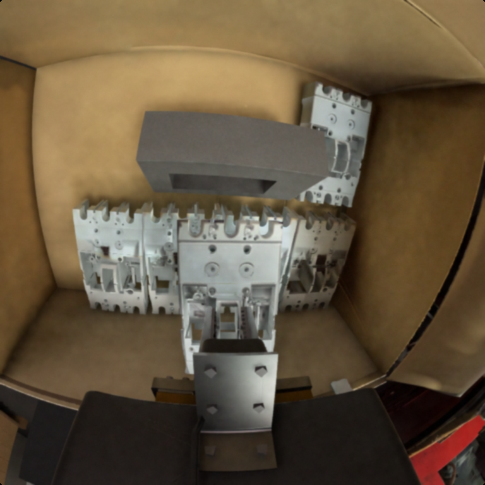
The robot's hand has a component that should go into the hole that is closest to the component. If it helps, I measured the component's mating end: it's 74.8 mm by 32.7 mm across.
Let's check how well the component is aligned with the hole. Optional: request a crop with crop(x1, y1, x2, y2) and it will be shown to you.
crop(60, 60, 360, 360)
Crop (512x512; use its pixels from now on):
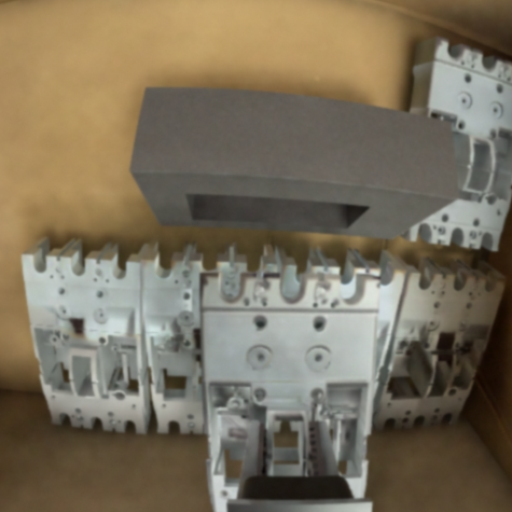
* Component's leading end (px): x=289, y=272
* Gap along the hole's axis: 27.5 mm
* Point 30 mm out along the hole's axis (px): x=273, y=276
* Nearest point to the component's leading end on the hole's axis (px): x=273, y=271
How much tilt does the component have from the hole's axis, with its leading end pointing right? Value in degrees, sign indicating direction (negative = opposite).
0
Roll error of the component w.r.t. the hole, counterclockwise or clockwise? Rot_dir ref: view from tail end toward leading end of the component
Counterclockwise
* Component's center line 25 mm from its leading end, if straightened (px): x=288, y=328
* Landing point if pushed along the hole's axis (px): x=291, y=214
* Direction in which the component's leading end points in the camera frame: [0.03, -0.99, -0.13]
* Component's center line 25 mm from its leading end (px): x=288, y=327
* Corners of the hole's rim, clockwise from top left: x=185, y=193, x=371, y=206, x=347, y=228, x=192, y=219
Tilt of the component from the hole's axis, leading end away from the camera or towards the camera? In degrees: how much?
12° towards
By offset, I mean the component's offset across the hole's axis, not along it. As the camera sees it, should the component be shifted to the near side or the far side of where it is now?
the near side
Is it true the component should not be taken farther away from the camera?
Yes
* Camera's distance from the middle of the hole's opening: 18.4 cm
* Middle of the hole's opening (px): x=275, y=211
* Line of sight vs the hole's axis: 72°
